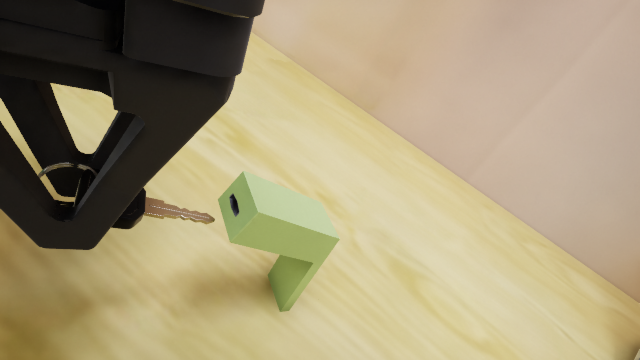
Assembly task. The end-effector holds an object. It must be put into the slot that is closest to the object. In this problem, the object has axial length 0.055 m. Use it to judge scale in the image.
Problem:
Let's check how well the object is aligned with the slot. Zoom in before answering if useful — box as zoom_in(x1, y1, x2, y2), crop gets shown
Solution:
zoom_in(120, 150, 270, 300)
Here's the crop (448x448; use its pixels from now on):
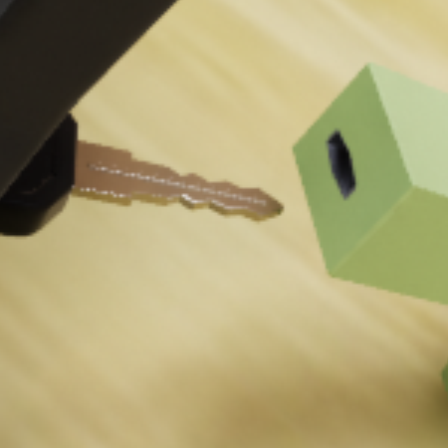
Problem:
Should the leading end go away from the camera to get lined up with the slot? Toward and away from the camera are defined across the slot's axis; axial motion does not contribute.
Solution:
No
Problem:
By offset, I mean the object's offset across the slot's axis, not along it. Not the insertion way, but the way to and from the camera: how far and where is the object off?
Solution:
4.8 mm too far from the camera
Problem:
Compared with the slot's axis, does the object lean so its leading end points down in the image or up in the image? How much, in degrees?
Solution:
Up, 4 degrees
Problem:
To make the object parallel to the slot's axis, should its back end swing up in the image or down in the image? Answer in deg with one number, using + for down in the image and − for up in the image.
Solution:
-4
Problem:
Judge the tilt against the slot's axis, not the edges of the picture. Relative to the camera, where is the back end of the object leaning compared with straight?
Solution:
Away from the camera
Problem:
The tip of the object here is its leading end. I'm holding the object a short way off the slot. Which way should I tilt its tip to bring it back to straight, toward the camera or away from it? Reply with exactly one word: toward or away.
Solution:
away
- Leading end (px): x=281, y=209
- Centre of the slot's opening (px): x=341, y=163
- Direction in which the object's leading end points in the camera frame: [0.81, 0.25, 0.54]
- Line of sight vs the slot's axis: 56 degrees
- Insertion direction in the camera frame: [0.65, 0.31, 0.70]
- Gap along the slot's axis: 2.7 mm
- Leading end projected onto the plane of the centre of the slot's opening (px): x=300, y=215
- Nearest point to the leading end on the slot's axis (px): x=322, y=157
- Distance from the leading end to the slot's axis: 8.9 mm
